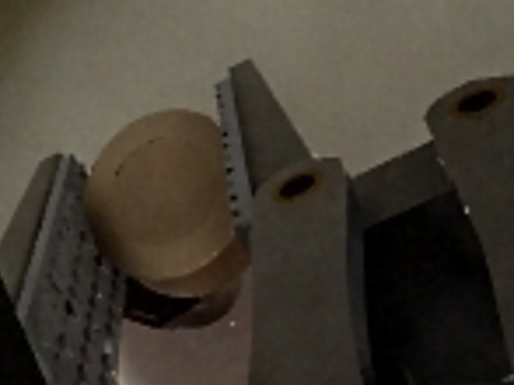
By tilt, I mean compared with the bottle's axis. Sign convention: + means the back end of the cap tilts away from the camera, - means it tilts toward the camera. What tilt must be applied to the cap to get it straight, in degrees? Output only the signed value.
-5.3
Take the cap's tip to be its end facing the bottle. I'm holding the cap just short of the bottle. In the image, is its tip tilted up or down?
Down
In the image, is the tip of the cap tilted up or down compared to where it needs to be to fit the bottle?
down
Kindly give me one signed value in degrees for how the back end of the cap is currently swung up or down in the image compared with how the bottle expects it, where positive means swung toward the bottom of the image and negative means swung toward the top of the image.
-6.4°
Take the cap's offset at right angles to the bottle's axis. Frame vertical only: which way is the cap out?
Toward the top
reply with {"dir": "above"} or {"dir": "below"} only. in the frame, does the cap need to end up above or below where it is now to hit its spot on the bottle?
{"dir": "below"}
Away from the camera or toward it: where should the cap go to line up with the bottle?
Away from it
